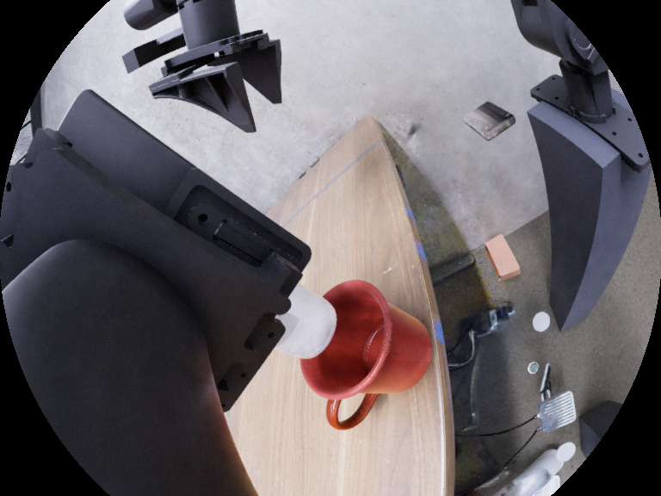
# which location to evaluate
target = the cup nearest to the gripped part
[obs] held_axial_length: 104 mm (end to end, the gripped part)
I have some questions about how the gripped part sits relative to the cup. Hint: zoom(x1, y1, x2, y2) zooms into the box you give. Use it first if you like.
zoom(240, 260, 450, 470)
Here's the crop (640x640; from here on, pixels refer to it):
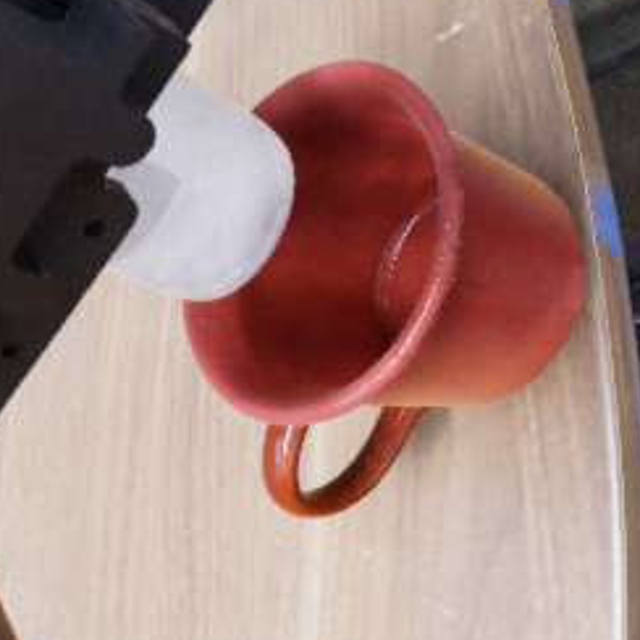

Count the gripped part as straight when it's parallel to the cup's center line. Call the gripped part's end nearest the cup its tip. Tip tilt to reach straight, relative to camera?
5.8° away from the camera.

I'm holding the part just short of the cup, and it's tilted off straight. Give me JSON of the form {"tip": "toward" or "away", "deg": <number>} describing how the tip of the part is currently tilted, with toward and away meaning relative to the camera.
{"tip": "toward", "deg": 5.8}

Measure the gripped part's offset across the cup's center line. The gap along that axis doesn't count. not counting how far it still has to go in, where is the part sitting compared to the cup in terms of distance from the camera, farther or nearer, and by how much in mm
farther, 11.7 mm

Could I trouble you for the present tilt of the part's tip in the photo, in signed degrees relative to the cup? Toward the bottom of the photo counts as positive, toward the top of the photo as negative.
+6.5°

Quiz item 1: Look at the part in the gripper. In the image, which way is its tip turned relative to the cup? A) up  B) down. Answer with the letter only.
B
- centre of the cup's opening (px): (292, 233)
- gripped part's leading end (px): (242, 221)
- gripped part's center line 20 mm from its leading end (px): (177, 188)
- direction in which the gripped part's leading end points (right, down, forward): [0.75, 0.55, 0.37]
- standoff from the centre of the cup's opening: 7.0 mm
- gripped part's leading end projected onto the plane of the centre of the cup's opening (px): (262, 228)
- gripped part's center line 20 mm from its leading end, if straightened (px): (177, 198)
